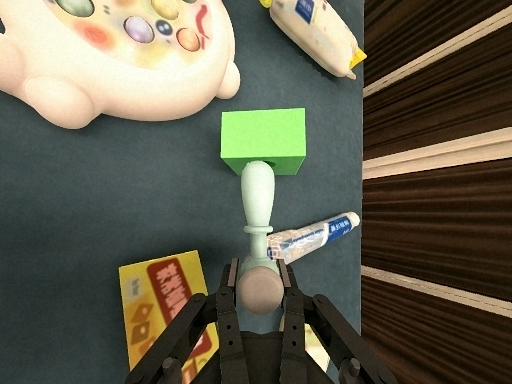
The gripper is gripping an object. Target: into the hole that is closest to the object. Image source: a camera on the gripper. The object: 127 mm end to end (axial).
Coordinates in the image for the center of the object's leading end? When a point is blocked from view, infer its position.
(257, 161)

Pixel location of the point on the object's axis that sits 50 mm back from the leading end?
(258, 212)

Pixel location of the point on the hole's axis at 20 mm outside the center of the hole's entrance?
(261, 182)

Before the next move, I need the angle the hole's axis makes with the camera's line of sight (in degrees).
75 degrees

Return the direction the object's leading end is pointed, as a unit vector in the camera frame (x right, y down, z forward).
[-0.01, -0.99, 0.14]

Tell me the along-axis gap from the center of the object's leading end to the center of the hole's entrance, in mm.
2.2 mm

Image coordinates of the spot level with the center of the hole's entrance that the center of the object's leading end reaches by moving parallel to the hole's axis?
(257, 159)

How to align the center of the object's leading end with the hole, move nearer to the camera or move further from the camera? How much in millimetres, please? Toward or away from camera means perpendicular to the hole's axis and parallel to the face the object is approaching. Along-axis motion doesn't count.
Hard to tell from this view: somewhere between 8.0 mm further and 26.0 mm further. A closer look or another angle would help.

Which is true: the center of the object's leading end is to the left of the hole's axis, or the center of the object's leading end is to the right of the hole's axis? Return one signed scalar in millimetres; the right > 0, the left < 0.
-3.7

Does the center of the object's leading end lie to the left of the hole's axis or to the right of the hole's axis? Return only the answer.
Left
